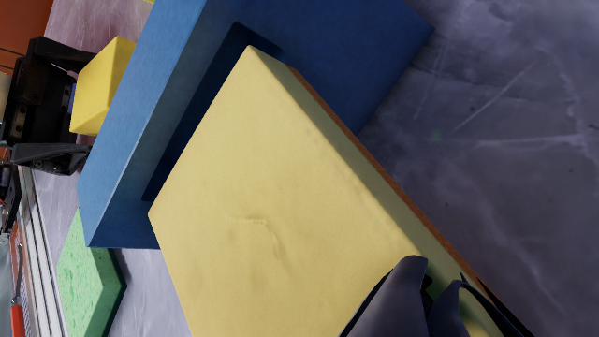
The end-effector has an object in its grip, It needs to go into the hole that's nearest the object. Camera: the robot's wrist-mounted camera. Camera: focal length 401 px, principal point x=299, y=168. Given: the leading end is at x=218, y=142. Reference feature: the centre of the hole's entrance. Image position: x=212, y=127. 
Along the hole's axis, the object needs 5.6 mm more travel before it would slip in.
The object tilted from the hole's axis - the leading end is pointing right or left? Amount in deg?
0°

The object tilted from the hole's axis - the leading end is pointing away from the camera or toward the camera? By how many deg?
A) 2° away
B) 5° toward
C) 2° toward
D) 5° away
B

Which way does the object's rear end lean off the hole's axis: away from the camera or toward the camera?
away

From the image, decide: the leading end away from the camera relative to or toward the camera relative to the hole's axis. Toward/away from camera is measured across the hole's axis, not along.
away
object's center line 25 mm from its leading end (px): x=250, y=196
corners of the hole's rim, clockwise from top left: x=232, y=20, x=291, y=50, x=198, y=207, x=138, y=200
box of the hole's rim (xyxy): [138, 20, 291, 207]
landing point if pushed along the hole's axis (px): x=213, y=132
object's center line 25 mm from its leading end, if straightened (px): x=247, y=193
